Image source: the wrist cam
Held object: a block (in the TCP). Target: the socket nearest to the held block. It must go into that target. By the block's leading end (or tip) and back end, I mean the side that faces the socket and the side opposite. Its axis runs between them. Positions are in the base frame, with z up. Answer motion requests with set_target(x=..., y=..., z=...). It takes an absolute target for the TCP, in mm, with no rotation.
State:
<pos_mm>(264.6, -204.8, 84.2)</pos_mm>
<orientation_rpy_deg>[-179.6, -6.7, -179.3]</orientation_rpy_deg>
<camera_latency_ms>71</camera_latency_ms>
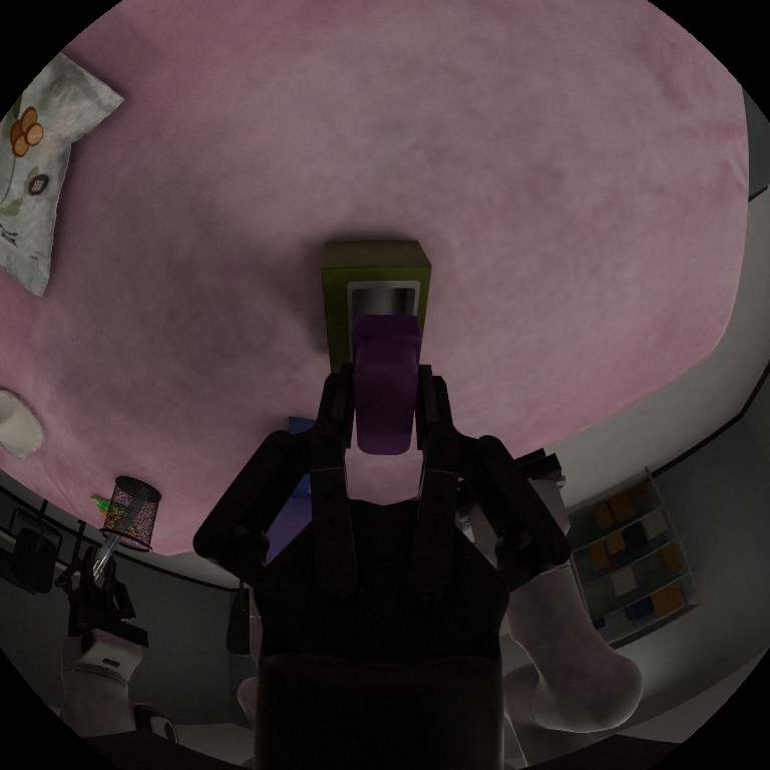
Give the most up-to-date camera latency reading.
71 ms
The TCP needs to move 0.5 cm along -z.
set_target(x=264.6, y=-204.8, z=79.2)
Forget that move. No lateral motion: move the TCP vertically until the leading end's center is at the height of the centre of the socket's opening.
set_target(x=264.6, y=-204.8, z=57.3)
